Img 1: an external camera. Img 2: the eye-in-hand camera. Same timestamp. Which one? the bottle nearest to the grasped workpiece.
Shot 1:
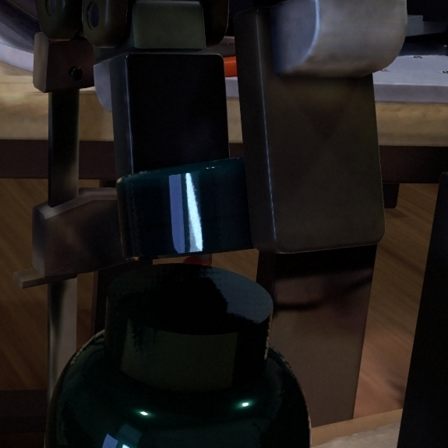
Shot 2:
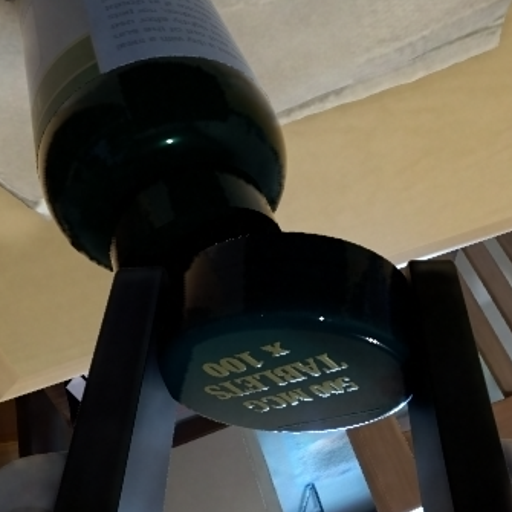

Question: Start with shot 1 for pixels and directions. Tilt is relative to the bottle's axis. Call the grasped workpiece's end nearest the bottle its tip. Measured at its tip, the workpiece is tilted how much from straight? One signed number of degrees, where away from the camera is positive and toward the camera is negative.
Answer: -20°
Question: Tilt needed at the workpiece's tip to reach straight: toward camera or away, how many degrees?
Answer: Away, 20°
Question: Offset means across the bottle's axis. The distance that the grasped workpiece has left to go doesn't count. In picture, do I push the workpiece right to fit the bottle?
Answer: No
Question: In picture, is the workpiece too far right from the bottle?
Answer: Yes
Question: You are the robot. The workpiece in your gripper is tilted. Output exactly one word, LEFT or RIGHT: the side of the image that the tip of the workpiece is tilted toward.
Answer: RIGHT
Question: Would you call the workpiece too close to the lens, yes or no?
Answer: Yes
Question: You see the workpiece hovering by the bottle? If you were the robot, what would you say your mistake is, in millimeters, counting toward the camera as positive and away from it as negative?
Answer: +8.2 mm
